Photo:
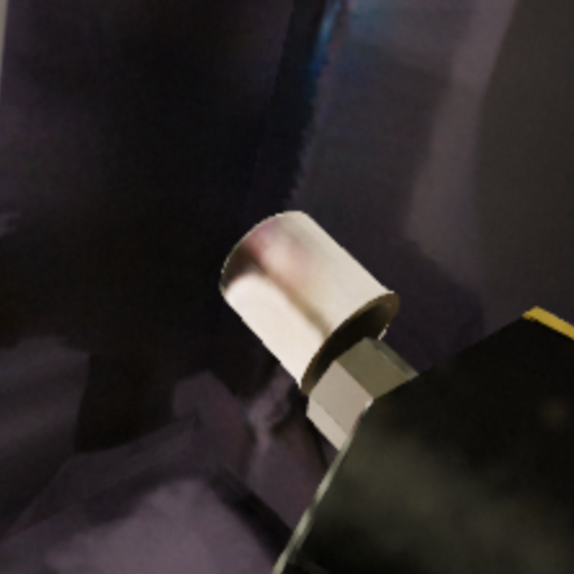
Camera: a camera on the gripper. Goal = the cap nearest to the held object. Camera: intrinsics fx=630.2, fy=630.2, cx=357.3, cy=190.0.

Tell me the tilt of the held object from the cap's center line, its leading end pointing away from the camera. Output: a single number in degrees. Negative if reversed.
5
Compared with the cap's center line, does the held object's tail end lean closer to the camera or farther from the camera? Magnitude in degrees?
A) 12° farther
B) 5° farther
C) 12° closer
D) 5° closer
D
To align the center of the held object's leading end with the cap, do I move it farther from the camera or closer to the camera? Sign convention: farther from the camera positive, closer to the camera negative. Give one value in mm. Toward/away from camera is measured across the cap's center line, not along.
1.7
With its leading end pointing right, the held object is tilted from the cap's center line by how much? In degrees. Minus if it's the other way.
-2
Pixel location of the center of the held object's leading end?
(344, 376)
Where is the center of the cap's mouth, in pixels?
(352, 344)
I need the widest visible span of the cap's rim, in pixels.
110 px
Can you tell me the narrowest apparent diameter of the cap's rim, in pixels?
33 px
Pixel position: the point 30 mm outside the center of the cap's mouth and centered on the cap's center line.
(484, 480)
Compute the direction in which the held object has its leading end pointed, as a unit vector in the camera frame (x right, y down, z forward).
[-0.68, -0.52, 0.51]
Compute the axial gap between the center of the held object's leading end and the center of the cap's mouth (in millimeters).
3.5 mm
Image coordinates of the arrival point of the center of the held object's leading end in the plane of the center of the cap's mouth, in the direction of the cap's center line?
(330, 361)
